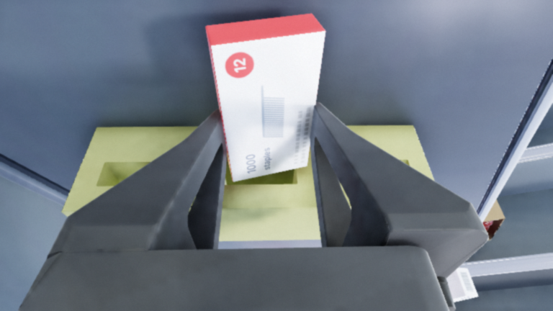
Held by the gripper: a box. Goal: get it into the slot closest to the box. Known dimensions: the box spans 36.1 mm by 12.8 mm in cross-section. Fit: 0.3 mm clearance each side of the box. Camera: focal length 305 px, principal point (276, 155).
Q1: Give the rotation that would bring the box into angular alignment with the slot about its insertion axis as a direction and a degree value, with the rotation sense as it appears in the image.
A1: clockwise 14 deg

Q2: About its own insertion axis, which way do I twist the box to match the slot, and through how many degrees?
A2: Clockwise, through 14 degrees.

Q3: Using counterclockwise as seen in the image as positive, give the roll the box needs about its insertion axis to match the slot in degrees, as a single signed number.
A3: -14

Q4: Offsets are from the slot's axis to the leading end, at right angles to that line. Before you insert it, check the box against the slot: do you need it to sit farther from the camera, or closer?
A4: Closer

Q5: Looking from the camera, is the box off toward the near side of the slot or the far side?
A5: Far side

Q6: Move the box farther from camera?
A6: No

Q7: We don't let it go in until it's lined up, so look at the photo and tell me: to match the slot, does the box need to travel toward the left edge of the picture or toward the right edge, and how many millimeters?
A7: Toward the left edge, 4 mm

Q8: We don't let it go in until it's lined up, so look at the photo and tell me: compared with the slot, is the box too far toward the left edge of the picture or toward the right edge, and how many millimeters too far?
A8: Toward the right edge, 4 mm

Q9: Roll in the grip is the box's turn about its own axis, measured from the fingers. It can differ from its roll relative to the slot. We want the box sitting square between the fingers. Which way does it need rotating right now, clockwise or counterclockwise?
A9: It needs rotating clockwise, by 14°.

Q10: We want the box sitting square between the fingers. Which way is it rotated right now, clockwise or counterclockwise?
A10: Right now it's rotated counterclockwise, by 14°.

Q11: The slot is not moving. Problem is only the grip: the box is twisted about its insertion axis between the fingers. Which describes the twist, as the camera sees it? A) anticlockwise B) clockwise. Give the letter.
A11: A

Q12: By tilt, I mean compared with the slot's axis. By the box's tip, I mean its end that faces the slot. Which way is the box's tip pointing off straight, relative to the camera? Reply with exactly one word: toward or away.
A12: toward
